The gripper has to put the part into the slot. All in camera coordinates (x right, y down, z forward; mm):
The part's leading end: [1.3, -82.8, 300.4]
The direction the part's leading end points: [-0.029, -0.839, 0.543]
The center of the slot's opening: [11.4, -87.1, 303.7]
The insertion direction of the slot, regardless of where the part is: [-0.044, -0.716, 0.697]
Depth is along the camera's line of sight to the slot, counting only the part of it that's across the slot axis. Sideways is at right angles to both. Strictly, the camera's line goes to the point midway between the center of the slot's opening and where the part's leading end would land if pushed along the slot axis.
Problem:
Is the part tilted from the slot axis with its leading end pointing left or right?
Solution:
right
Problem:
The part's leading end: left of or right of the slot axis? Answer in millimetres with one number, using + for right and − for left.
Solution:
-10.4
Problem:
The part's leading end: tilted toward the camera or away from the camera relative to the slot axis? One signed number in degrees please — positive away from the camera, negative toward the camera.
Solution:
-11
